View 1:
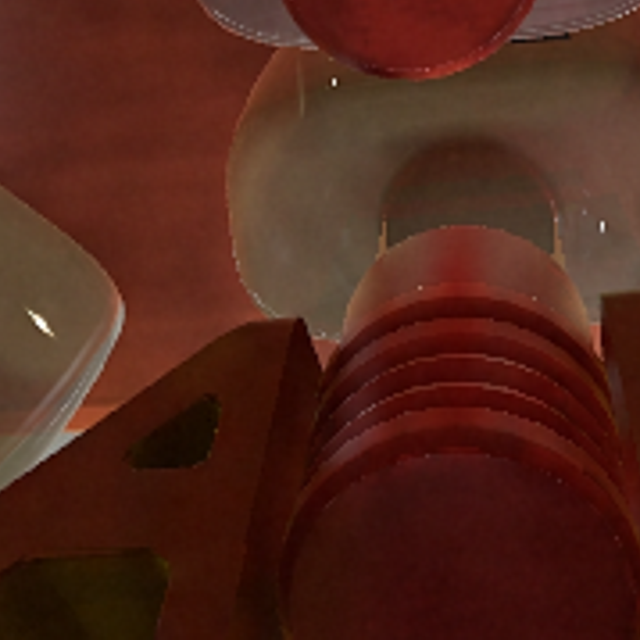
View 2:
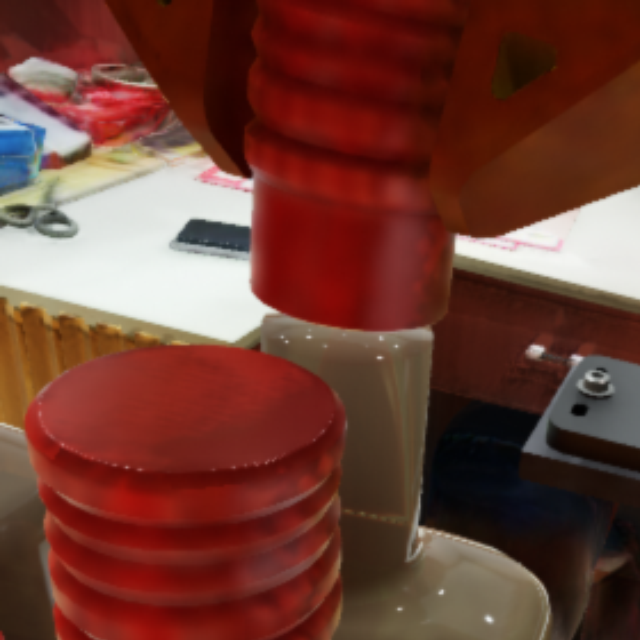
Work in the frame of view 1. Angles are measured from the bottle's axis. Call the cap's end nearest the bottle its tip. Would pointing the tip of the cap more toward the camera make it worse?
Yes

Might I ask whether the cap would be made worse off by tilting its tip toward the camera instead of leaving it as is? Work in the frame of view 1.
Yes
